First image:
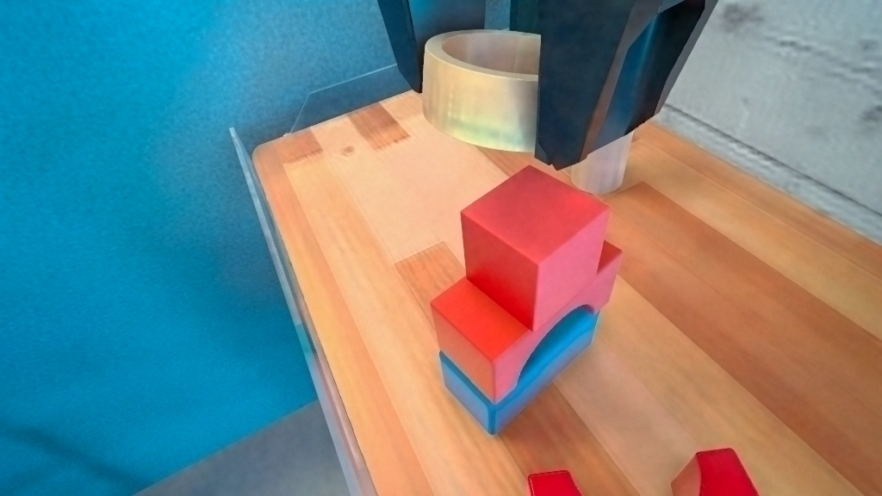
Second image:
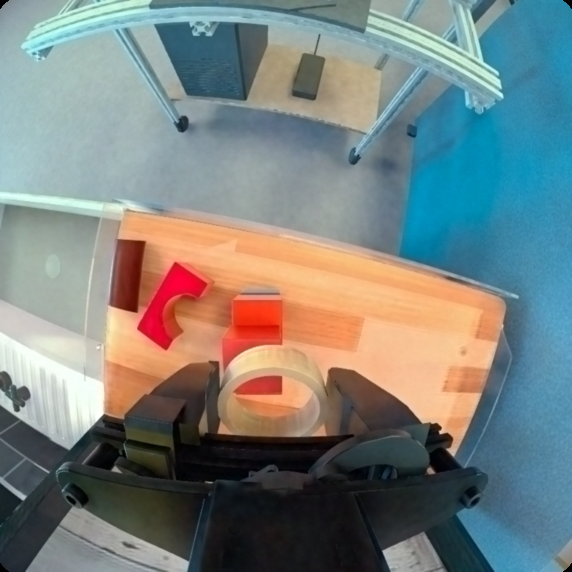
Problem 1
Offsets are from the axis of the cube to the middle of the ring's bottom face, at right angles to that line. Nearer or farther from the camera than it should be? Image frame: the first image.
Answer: farther
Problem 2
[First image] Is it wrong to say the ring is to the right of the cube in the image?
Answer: Yes
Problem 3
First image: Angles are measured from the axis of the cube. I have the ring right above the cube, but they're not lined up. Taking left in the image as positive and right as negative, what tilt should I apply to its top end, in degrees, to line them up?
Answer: 10°
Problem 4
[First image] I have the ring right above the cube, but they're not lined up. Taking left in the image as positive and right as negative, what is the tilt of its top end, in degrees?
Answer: -10°
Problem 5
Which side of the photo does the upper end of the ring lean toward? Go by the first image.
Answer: The right.
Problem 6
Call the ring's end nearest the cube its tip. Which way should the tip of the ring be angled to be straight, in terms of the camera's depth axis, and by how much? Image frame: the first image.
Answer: Away from the camera, 10°
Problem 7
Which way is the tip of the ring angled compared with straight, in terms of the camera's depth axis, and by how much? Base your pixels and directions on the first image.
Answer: Toward the camera, 10°
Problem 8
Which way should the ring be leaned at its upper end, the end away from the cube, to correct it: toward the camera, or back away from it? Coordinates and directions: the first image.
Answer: Toward the camera
